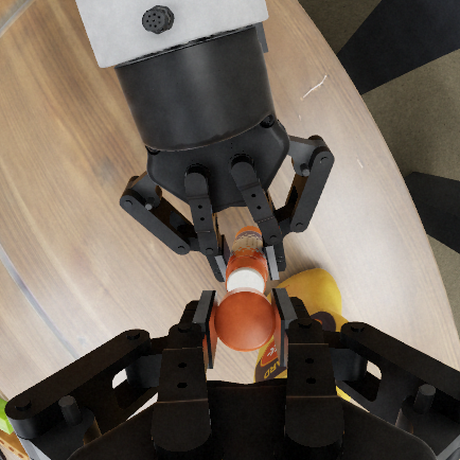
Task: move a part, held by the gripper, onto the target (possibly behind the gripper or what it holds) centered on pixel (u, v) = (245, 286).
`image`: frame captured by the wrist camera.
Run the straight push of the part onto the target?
No. Swing the part's back end 20° further from the camera, pivoting on its leading end. Move the part 1.6 mm to the left. Then push it straight on.
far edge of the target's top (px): (243, 303)
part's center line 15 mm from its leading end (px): (245, 318)
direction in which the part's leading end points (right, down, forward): [0.01, 0.09, 1.00]
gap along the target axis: 33.0 mm
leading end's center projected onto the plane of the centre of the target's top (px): (247, 286)
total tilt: 20°
